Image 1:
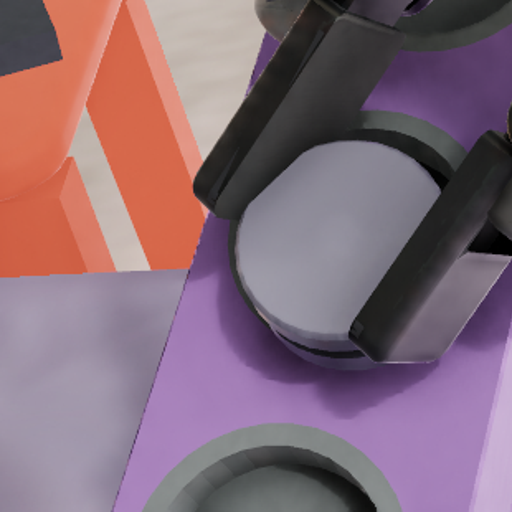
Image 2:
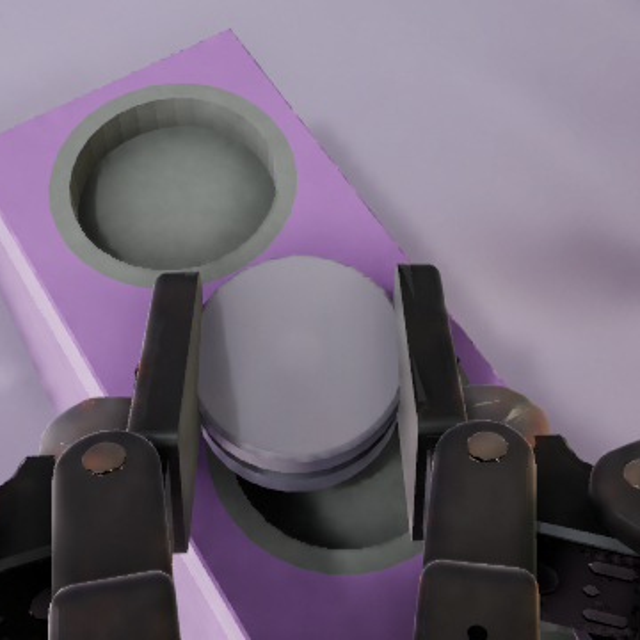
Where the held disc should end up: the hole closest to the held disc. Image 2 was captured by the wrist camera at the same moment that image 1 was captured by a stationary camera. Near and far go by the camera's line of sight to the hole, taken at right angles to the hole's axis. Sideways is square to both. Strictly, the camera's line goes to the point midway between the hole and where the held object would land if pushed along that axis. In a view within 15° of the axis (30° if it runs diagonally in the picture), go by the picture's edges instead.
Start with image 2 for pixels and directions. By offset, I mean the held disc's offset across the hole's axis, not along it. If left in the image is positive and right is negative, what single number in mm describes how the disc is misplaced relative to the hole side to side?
+7.9 mm

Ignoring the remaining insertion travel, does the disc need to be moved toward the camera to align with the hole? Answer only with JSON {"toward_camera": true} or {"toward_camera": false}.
{"toward_camera": true}

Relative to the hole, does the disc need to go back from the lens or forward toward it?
Forward toward the lens, 5.6 mm.
